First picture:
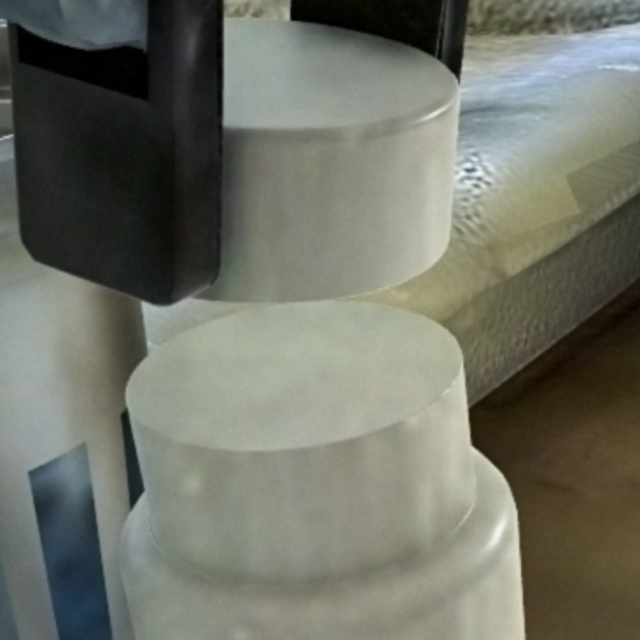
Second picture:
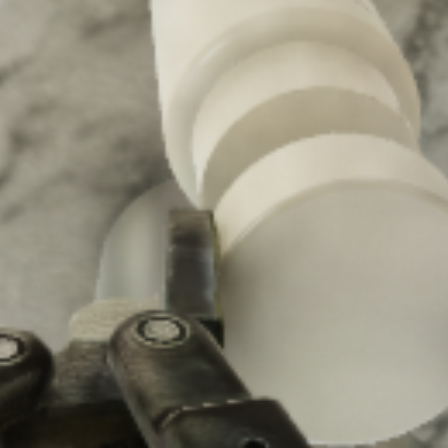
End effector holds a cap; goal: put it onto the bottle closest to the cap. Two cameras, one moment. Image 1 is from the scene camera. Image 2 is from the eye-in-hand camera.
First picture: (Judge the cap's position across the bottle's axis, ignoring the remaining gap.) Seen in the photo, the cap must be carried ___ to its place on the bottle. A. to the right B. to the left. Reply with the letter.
A

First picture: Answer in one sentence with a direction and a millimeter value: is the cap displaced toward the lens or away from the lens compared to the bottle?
It is displaced 1 mm away from the lens.

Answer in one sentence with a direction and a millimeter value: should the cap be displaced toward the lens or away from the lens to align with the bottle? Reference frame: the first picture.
It should be displaced 1 mm toward the lens.

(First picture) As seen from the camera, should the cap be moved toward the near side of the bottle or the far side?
near

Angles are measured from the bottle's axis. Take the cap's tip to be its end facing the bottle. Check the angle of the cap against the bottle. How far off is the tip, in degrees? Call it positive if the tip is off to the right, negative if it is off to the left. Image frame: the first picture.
-9°

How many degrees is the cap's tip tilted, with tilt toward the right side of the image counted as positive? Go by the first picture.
-9°

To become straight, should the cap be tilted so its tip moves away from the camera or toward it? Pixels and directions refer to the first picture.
It should be tilted so its tip moves toward the camera.
